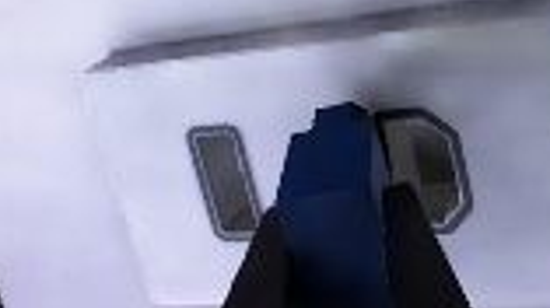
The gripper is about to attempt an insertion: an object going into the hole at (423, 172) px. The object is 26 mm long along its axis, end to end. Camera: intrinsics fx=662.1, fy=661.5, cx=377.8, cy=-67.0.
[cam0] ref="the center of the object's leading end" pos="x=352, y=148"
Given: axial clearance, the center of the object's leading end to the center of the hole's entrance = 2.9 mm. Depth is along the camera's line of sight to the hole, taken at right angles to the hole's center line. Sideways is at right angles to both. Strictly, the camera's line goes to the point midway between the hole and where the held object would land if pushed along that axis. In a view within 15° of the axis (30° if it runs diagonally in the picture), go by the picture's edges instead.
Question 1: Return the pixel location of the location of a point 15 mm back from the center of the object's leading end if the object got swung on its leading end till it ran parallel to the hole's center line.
x=320, y=203
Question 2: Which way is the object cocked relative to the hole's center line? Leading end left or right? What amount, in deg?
15° left
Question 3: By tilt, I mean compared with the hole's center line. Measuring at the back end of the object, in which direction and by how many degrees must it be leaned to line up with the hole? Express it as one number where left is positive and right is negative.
+15°
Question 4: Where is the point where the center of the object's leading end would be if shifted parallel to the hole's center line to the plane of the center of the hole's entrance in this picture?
x=358, y=139
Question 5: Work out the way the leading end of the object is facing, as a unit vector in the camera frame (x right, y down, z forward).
[0.00, -0.24, 0.97]
